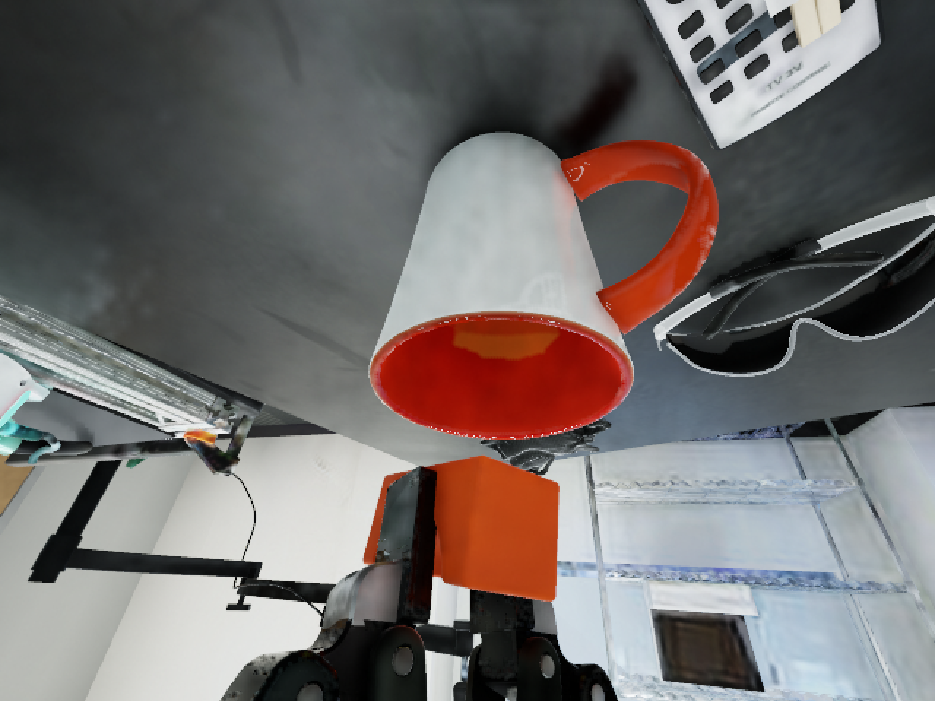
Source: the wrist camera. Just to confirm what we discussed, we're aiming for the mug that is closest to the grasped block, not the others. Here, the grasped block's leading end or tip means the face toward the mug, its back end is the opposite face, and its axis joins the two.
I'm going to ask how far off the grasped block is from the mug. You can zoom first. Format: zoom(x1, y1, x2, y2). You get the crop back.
zoom(110, 131, 680, 701)
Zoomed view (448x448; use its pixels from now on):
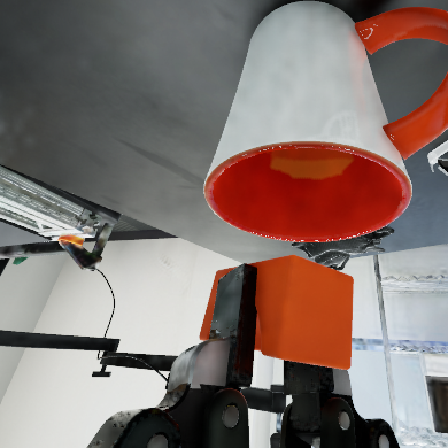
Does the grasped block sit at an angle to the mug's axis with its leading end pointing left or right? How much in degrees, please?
Right, 6°
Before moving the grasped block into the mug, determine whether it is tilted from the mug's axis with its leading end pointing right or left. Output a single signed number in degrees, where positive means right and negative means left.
6
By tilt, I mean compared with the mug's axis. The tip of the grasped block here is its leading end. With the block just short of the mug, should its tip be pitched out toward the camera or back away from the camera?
Back away from the camera
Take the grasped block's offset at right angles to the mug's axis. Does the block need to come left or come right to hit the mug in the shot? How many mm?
Right, 11.6 mm
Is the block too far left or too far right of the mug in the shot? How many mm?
Left, 11.6 mm
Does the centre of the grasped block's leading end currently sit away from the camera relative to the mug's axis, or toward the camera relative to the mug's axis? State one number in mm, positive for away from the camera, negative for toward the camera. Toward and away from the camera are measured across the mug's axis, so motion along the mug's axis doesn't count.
9.0
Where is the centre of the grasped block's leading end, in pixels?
(276, 272)
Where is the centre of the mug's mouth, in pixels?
(305, 207)
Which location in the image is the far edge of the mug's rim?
(301, 241)
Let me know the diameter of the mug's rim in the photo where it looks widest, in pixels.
192 px
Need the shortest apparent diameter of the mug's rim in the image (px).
91 px
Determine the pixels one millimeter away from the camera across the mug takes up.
1.0
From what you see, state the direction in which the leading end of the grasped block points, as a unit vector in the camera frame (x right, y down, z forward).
[0.16, -0.85, 0.51]
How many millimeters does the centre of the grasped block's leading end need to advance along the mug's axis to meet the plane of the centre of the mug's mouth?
26.8 mm
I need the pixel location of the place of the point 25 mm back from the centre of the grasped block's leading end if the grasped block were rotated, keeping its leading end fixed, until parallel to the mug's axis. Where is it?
(272, 339)
